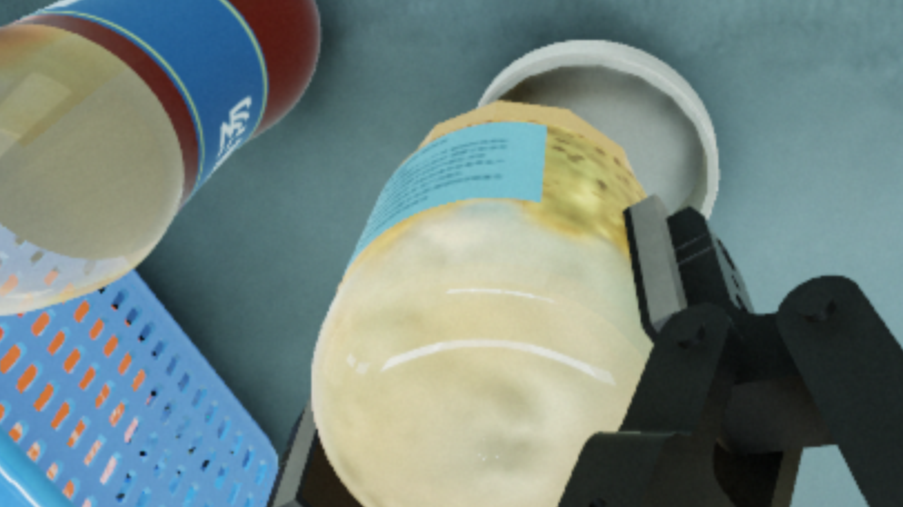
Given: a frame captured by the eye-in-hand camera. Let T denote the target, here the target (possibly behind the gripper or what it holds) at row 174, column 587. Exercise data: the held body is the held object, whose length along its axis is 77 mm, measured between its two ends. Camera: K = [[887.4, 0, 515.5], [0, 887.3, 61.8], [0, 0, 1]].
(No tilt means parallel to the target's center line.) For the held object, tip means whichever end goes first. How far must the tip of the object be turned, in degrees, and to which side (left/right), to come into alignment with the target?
5 degrees, right
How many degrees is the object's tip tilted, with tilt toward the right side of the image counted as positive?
-5°
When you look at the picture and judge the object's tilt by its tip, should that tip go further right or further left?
The tip should go further right.
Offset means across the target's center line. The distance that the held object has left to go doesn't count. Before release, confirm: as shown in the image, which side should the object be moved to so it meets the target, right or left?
Right
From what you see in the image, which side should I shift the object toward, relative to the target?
The right
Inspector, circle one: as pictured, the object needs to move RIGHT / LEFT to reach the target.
Right
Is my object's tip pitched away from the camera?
Yes.
